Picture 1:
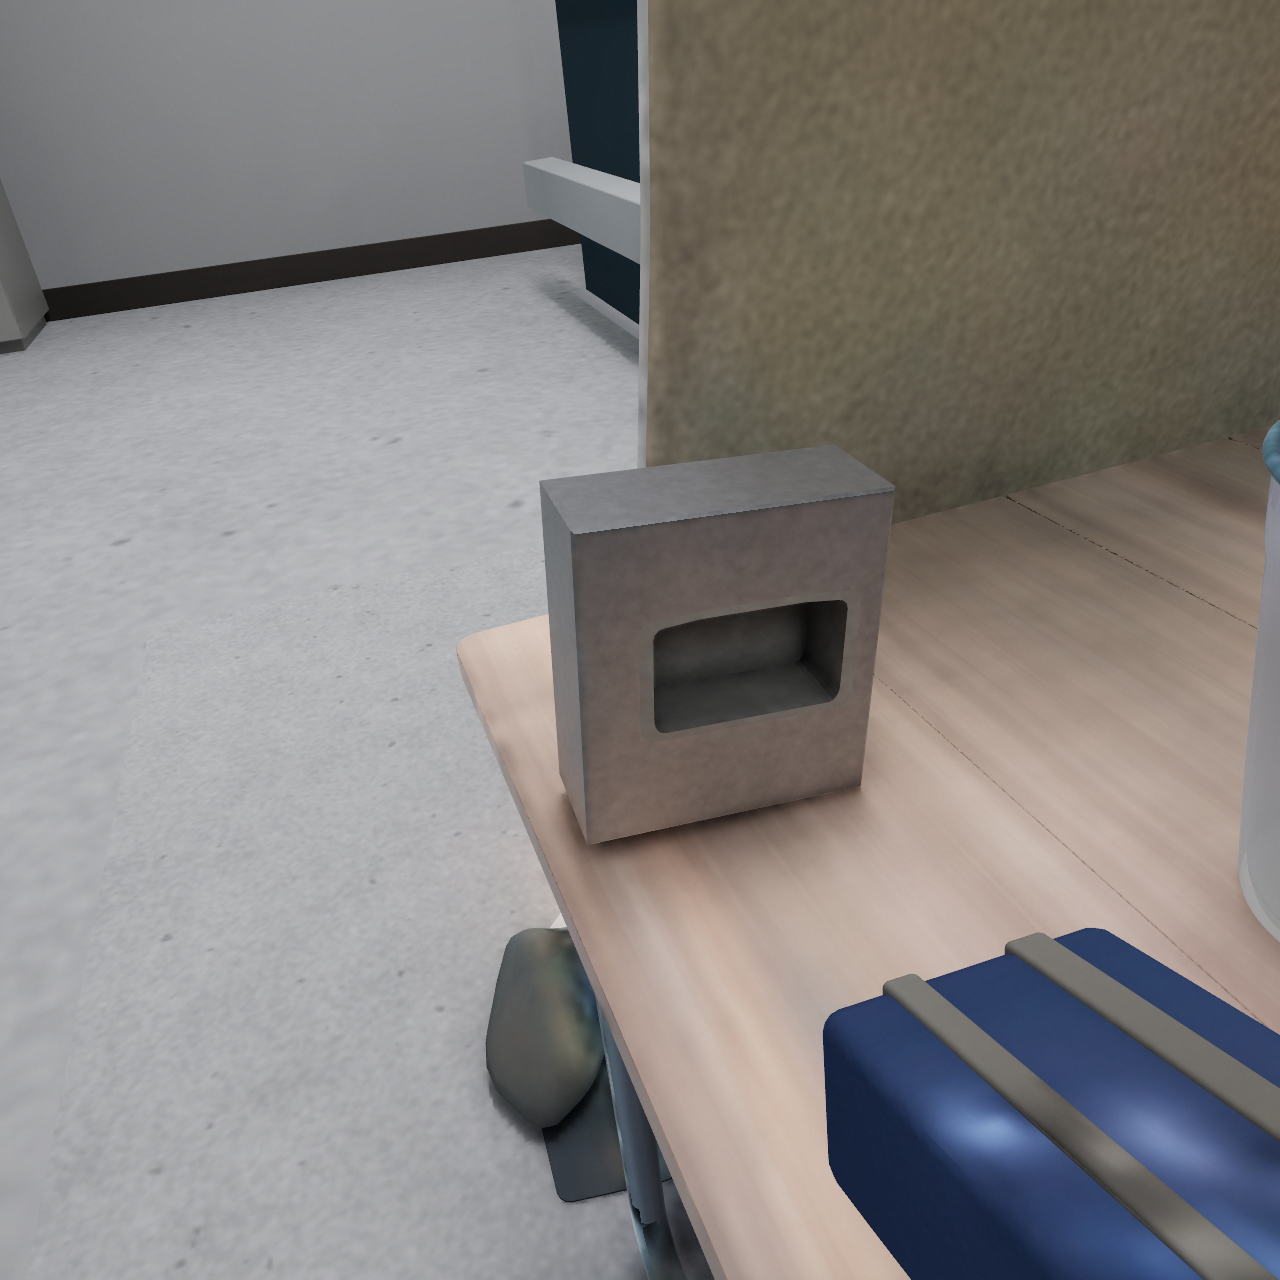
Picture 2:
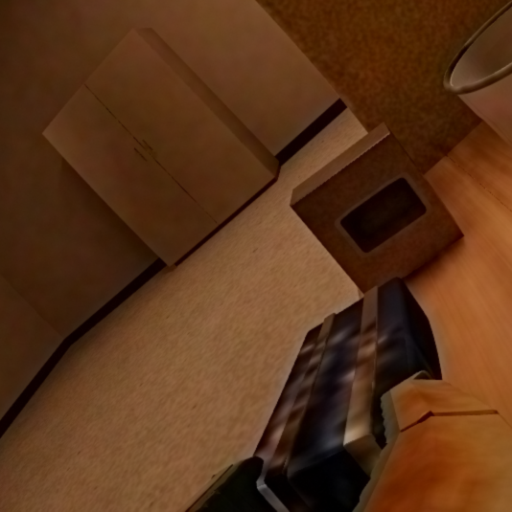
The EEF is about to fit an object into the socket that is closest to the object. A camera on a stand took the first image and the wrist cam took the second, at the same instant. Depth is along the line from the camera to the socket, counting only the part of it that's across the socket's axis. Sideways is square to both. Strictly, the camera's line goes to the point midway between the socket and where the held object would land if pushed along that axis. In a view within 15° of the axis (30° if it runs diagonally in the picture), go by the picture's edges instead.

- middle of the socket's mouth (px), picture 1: (751, 665)
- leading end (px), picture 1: (963, 1039)
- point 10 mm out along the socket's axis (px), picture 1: (764, 683)
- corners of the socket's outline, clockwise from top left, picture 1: (653, 627), (849, 595), (838, 700), (654, 735)
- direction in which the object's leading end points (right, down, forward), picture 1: [-0.36, -0.21, 0.91]
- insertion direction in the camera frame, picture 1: [-0.29, -0.47, 0.83]
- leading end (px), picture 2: (367, 326)
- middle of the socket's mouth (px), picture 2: (383, 216)
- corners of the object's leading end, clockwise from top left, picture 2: (305, 329), (396, 271), (430, 322), (339, 376)
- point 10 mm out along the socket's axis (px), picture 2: (384, 221)
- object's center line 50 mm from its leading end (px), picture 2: (364, 366)
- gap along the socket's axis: 138.7 mm
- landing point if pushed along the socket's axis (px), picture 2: (355, 221)
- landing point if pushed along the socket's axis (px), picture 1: (689, 647)

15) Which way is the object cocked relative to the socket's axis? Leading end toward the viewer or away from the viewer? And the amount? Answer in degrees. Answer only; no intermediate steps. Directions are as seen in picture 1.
away, 11°

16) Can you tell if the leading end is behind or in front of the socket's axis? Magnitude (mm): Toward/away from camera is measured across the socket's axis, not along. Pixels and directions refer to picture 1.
in front, 18.4 mm

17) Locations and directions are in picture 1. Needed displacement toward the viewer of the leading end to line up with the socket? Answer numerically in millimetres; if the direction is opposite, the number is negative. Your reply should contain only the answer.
-18.4

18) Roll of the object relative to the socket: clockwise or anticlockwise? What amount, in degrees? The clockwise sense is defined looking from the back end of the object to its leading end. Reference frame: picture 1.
clockwise, 1°

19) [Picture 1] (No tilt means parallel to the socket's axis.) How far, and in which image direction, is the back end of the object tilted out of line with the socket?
12° to the right

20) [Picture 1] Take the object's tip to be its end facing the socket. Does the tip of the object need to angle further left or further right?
Further right

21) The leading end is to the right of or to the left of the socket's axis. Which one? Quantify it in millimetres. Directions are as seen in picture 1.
left, 11.1 mm

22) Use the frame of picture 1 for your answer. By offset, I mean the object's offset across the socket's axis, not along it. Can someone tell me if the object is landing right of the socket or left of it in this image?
It's landing left of it.

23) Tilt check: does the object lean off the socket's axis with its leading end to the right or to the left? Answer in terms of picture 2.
right

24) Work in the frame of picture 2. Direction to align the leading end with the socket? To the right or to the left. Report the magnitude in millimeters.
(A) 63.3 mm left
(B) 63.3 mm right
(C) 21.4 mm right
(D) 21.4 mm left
C

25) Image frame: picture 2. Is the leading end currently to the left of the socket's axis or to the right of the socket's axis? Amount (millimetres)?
left, 21.4 mm
